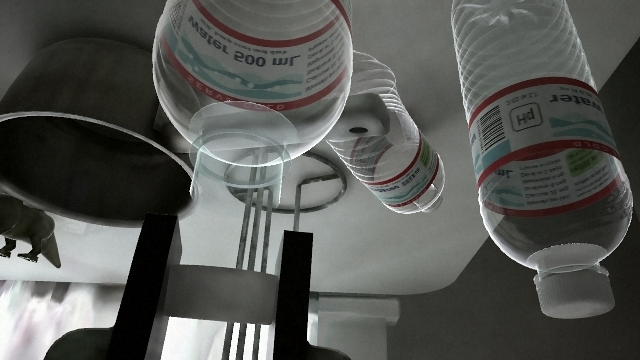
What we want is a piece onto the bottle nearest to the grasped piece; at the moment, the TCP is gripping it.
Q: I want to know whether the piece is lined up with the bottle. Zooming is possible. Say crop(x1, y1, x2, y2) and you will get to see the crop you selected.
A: crop(110, 70, 400, 360)
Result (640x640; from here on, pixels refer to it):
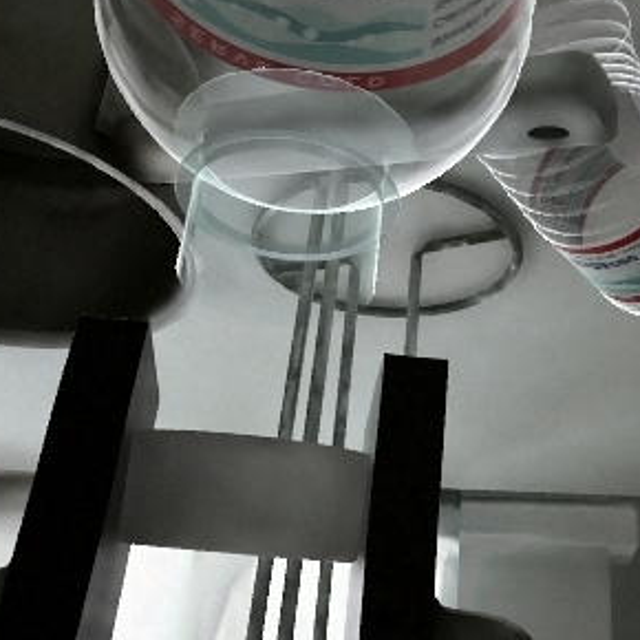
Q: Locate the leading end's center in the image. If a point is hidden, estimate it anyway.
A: (254, 447)
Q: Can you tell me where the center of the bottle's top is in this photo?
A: (288, 206)
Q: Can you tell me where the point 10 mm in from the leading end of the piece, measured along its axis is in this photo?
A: (240, 541)
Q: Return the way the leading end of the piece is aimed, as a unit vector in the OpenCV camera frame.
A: [0.08, -0.95, 0.29]
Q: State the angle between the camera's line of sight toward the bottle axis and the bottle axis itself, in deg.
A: 57
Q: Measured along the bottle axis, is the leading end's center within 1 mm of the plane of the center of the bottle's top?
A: No
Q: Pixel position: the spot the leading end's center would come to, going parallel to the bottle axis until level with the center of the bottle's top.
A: (288, 206)
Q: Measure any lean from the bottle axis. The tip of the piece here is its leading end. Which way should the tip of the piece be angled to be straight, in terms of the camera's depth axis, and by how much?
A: Away from the camera, 15°
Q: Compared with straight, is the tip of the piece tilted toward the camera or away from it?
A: The tip is tilted 15° toward the camera.
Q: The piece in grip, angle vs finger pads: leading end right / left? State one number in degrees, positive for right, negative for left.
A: 0
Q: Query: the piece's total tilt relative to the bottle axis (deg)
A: 15
